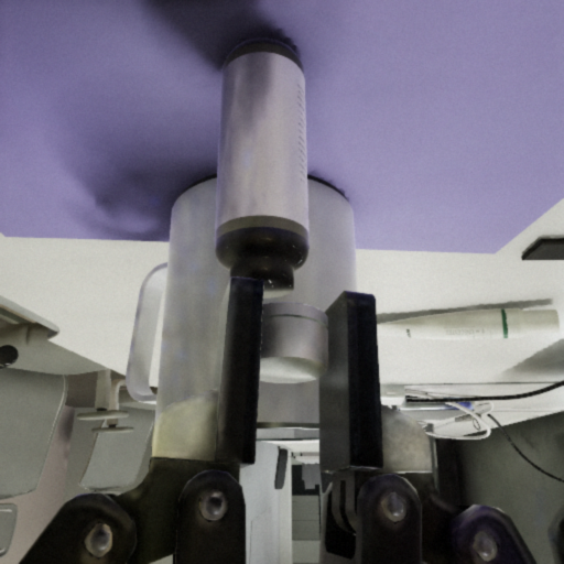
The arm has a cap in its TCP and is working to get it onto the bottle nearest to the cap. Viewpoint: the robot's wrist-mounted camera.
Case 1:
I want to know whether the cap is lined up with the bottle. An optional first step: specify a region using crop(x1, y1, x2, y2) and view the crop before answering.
crop(220, 220, 400, 400)
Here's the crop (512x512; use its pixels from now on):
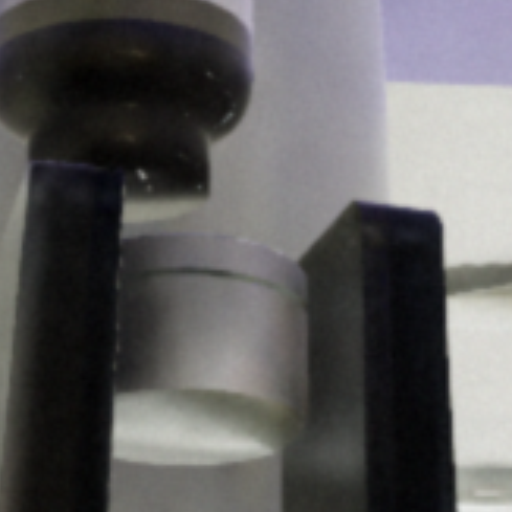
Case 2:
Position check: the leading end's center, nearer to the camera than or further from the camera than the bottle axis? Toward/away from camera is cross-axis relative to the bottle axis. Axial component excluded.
further
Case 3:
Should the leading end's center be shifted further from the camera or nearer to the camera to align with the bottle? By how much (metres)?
nearer, 0.003 m
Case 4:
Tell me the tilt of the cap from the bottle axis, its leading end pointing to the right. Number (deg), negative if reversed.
0.7
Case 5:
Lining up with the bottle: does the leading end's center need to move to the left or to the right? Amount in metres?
left, 0.006 m
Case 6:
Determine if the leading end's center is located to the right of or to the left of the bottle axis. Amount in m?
right, 0.006 m
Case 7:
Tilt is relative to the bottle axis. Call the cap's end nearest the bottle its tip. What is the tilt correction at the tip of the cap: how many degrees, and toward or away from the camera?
7.2° toward the camera
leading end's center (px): [184, 283]
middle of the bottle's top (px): [117, 194]
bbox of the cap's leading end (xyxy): [61, 230, 307, 328]
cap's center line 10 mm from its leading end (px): [184, 392]
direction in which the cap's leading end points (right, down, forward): [0.01, -0.89, 0.46]
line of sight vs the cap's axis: 66.9°
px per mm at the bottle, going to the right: 11.5
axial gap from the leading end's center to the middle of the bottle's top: 0.007 m
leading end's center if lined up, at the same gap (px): [116, 272]
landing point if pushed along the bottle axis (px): [184, 206]
